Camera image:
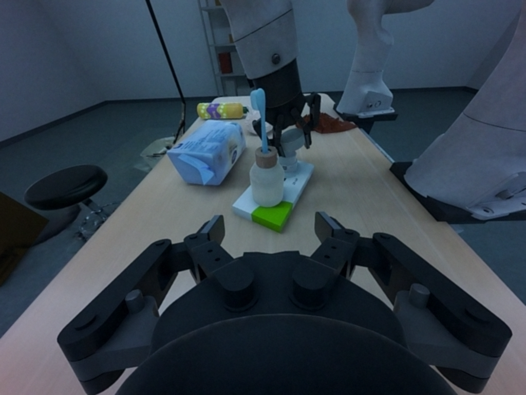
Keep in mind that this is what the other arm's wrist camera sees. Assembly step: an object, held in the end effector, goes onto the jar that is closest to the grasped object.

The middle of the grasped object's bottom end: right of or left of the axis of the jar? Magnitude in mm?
Unclear from this view: probably between 7.0 mm right and 18.0 mm right. I'd look again from closer, or from another side.
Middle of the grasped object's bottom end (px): (293, 144)
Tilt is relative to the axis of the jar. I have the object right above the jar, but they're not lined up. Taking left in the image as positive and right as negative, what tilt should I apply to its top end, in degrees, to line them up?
-18°
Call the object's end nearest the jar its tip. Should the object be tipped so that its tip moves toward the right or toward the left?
Its tip should move toward the left.
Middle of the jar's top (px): (287, 153)
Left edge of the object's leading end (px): (281, 146)
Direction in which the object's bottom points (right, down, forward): [0.36, 0.61, 0.71]
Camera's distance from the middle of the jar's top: 39.5 cm
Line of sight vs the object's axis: 58°
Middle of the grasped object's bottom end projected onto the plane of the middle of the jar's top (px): (292, 153)
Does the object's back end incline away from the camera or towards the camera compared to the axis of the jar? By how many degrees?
7° towards
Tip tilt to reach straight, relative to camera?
7° toward the camera.
